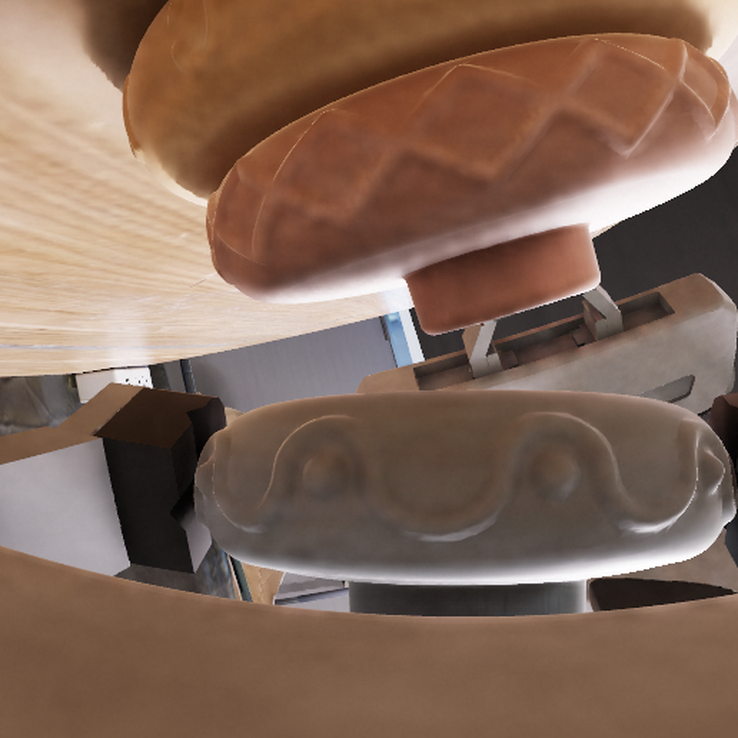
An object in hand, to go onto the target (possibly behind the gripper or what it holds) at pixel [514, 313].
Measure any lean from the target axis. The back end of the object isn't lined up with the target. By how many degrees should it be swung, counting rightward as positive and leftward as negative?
+14°
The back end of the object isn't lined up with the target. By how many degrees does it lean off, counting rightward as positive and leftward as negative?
-14°
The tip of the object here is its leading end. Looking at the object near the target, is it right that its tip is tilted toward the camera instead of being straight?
No
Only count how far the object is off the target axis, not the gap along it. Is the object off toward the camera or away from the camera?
toward the camera
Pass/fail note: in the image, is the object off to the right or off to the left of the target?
Off to the left
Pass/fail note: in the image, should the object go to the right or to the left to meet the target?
To the right
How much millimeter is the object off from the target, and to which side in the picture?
10.5 mm to the left
